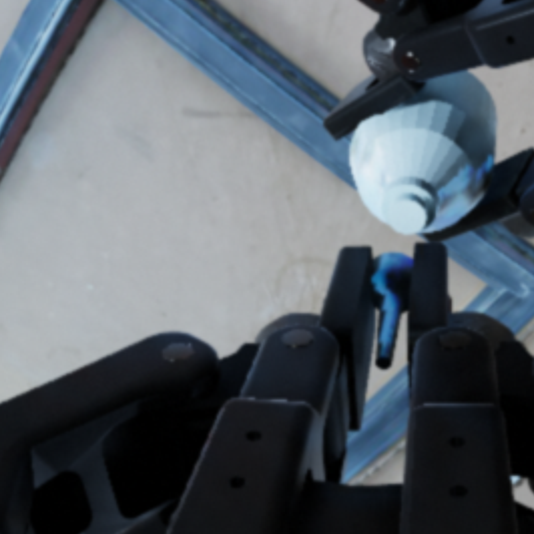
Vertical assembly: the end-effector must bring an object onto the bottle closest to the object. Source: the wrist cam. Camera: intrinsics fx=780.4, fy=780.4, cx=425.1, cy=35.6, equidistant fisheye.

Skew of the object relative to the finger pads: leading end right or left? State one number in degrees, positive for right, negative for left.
+1

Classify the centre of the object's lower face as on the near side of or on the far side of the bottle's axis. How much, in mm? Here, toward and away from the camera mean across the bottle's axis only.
7 mm to the far side

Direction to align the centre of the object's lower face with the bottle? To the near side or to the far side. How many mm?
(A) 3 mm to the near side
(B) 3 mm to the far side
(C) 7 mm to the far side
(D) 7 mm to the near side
D

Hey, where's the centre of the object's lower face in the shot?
(394, 278)

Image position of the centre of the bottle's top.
(406, 217)

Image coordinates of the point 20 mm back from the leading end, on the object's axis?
(386, 327)

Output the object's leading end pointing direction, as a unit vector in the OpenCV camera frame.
[0.04, -0.19, 0.98]

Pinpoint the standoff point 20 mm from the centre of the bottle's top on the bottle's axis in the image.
(398, 259)

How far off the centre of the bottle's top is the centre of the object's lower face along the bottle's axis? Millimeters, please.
17 mm

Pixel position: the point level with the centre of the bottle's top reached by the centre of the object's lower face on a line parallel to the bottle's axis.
(401, 242)

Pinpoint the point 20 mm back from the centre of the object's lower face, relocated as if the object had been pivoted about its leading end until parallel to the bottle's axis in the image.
(383, 331)
